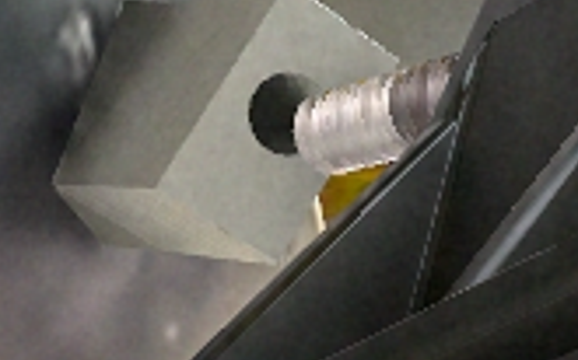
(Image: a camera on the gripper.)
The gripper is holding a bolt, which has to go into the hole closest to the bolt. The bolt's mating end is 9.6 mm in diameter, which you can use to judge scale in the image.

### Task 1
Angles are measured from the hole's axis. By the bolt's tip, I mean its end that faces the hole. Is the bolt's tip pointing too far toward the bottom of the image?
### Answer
Yes

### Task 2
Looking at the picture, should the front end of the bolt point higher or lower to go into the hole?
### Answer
higher

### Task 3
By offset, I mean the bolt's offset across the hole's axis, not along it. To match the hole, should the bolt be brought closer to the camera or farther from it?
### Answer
Farther
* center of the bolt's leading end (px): (323, 134)
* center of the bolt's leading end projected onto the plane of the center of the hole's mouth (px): (254, 136)

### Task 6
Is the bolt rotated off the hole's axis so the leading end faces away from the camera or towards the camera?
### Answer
towards

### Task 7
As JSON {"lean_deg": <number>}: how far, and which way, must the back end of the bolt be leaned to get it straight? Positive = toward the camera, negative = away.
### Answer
{"lean_deg": 15}
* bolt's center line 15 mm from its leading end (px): (408, 112)
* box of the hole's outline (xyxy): [248, 72, 329, 155]
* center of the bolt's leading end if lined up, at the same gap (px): (359, 110)
